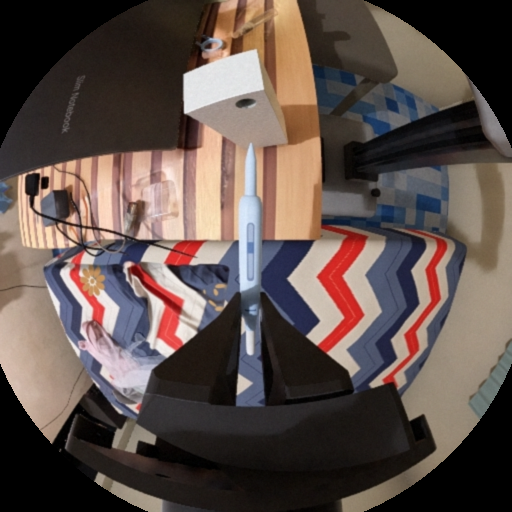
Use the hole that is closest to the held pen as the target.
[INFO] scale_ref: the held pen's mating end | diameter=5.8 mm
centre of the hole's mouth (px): [246, 103]
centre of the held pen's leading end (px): [251, 143]
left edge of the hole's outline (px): [235, 105]
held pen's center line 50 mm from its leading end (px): [250, 239]
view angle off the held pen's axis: 76°
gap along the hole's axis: 24.0 mm
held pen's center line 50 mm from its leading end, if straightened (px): [262, 240]
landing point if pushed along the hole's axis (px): [246, 103]
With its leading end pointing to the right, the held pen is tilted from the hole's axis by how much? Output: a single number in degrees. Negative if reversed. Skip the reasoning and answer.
+7
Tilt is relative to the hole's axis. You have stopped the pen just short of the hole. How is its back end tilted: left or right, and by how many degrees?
Left, 7°
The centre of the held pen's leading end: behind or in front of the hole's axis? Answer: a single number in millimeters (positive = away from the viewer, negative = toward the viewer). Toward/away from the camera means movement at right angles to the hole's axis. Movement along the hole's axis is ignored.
-0.3
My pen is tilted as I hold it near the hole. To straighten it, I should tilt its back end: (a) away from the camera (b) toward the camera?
b
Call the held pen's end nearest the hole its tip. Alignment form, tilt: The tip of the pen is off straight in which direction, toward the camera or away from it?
The tip is off straight by 4° toward the camera.
